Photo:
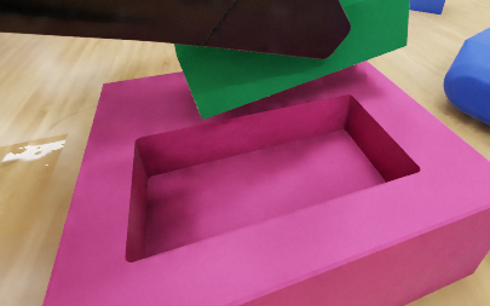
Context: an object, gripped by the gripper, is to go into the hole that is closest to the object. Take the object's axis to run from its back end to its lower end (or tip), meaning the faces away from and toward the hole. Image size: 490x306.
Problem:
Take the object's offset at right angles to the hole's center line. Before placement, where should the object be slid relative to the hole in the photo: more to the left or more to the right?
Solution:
It should be slid more to the left.

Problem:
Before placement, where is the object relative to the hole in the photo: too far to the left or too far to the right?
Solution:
It's too far to the right.

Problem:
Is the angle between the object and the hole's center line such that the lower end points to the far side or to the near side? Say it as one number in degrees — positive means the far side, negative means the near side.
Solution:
1

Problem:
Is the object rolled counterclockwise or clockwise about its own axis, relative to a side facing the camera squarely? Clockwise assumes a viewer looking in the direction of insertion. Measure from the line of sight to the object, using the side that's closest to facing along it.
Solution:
Counterclockwise

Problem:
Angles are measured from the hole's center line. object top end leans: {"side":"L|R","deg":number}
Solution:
{"side":"L","deg":10}

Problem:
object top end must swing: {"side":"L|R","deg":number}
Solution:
{"side":"R","deg":10}

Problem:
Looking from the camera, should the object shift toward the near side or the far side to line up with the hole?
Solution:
Near side

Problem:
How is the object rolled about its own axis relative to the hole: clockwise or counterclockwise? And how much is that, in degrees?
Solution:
Counterclockwise, 1 degree

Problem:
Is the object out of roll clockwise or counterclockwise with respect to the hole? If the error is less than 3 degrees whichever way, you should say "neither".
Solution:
neither

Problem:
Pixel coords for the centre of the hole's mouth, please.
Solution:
x=271, y=153

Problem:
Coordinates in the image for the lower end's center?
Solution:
x=292, y=57

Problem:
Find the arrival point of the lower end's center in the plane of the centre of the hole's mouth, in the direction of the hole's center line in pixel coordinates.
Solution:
x=291, y=87
